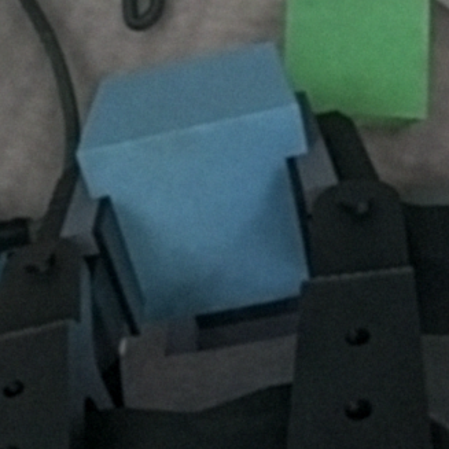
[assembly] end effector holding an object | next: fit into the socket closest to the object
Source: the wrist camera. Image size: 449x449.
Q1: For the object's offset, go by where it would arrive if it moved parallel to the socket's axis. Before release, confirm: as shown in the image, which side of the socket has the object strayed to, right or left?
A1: Left
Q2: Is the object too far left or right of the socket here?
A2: left
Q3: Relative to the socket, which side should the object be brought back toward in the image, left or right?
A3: Right
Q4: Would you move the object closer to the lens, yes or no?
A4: No
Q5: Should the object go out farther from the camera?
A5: Yes
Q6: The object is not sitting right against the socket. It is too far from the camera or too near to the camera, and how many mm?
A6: Too near to the camera, by 8 mm.
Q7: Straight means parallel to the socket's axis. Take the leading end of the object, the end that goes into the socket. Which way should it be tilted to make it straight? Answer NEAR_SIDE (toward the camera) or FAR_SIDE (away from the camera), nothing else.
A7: NEAR_SIDE
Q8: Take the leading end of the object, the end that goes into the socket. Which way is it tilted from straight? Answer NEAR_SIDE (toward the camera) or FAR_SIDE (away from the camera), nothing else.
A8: FAR_SIDE
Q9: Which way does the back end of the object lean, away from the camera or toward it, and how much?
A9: Toward the camera, 4 degrees.
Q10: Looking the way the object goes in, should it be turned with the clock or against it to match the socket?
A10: With it
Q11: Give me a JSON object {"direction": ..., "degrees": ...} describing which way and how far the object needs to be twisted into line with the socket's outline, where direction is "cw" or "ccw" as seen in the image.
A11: {"direction": "cw", "degrees": 2}
